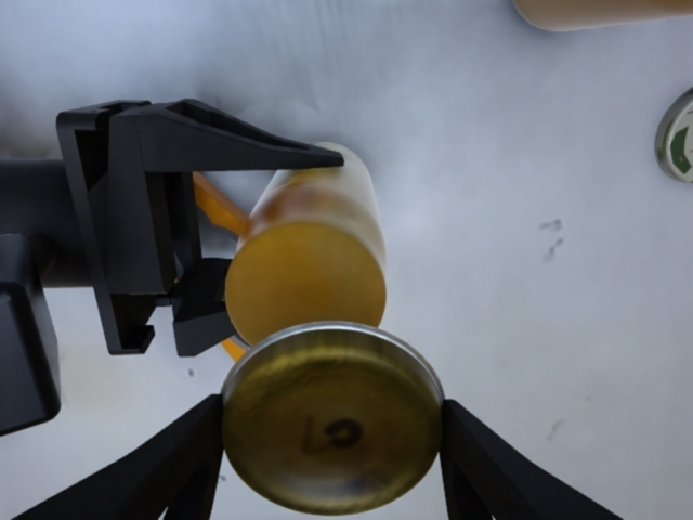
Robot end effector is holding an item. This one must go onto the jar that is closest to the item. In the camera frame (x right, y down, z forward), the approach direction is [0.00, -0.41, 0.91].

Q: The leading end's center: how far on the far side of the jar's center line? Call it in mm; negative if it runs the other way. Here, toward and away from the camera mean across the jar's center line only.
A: 14

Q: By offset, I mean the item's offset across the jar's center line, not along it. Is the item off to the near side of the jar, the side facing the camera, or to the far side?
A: far

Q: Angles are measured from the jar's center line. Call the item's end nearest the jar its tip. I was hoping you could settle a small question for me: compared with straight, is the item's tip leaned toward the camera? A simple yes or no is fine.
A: No

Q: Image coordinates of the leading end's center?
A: (332,414)

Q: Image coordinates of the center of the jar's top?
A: (304,305)

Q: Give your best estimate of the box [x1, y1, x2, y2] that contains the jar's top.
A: [227, 233, 381, 367]

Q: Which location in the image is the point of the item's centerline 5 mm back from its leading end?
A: (332,428)

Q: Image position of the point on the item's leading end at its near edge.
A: (344,318)

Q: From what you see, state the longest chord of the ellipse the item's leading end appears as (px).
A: 222 px

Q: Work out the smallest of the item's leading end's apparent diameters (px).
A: 175 px

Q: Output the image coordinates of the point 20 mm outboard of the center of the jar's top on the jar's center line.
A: (298,342)

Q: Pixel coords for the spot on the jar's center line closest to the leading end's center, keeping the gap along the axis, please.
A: (294,367)

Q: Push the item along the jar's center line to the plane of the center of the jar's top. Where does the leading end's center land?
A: (335,345)
